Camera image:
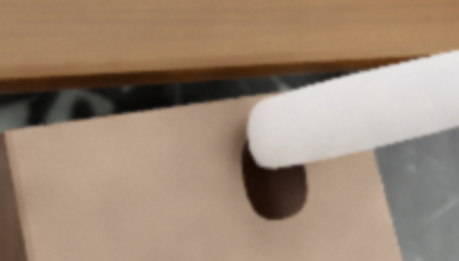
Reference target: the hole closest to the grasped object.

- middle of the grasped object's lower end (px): (254, 137)
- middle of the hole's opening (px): (274, 174)
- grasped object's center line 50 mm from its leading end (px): (432, 93)
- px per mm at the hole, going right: 5.5
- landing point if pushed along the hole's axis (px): (251, 140)
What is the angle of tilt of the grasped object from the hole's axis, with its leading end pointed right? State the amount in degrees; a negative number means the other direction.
-13.6
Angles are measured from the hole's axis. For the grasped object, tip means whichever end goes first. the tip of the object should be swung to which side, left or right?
right
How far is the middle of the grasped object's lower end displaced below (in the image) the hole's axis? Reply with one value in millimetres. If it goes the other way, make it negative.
-5.1
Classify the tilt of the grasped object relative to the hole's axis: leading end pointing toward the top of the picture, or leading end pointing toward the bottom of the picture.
up
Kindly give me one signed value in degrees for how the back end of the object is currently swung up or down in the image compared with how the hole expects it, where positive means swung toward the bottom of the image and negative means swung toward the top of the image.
+4.5°
